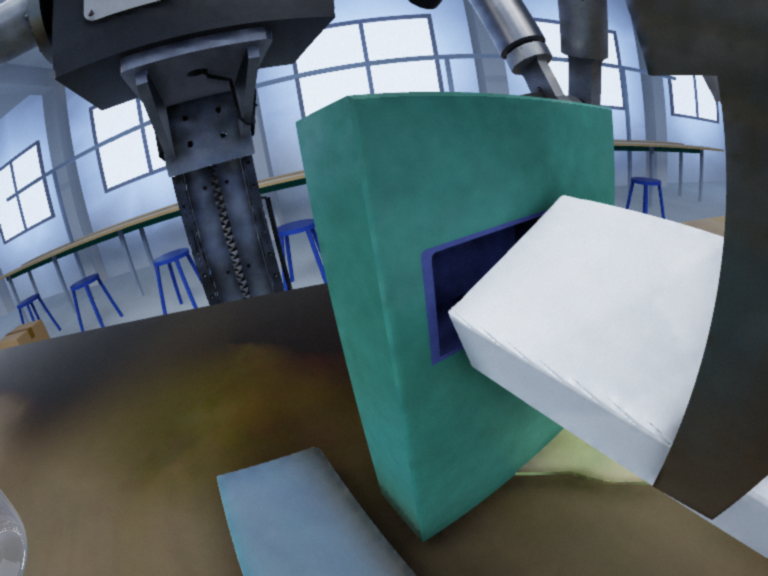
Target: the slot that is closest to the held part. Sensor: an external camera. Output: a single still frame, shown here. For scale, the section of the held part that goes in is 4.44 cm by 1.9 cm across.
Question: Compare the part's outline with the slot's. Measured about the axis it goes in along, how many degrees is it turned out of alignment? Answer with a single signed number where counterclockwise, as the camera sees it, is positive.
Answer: +22 degrees
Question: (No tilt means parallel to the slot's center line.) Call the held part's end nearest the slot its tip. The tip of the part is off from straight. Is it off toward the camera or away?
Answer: toward
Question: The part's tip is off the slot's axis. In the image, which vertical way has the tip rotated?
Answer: Up
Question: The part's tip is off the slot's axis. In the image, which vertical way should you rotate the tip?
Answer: Down
